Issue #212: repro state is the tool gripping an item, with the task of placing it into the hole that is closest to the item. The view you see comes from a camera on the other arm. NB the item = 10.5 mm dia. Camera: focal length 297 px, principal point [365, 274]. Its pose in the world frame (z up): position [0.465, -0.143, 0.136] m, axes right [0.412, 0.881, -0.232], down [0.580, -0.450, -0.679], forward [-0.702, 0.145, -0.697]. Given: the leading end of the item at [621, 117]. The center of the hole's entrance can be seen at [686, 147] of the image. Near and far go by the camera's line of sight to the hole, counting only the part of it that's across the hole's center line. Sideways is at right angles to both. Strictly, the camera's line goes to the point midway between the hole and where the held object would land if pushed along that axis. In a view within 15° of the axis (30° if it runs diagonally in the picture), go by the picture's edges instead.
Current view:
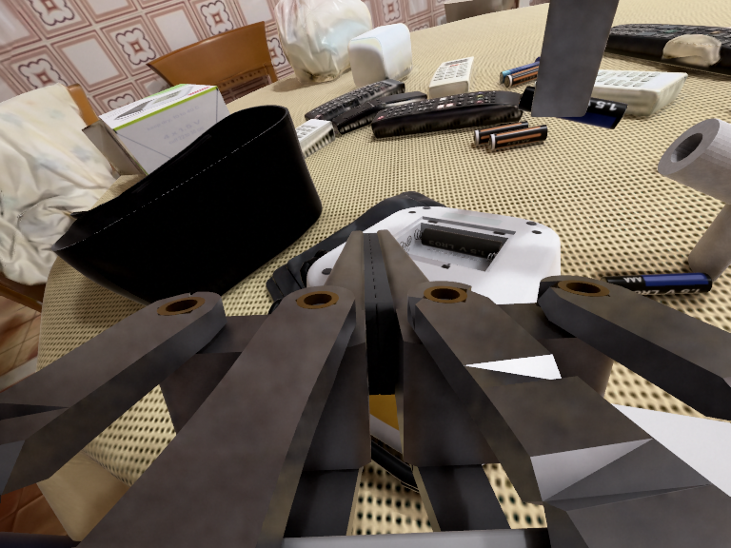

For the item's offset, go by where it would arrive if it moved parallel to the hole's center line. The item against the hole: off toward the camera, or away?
away
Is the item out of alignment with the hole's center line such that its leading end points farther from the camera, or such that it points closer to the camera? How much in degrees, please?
Closer, 14°
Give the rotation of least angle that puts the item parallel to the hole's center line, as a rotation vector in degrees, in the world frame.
[-6, 14, 9]
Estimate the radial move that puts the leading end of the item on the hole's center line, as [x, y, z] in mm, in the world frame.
[1.3, -1.9, -0.4]
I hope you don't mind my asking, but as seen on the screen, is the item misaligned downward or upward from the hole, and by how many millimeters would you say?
Upward, 1.0 mm
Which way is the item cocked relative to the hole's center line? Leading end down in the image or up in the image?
Up
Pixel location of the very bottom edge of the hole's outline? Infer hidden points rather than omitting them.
[672, 161]
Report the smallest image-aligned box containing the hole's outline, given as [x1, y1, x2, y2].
[670, 132, 702, 162]
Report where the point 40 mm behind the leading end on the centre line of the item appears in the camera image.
[529, 99]
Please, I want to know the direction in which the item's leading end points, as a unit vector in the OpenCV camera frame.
[0.83, 0.42, -0.37]
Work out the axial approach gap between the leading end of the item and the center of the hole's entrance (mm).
29.5 mm
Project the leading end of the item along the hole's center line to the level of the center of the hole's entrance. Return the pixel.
[685, 144]
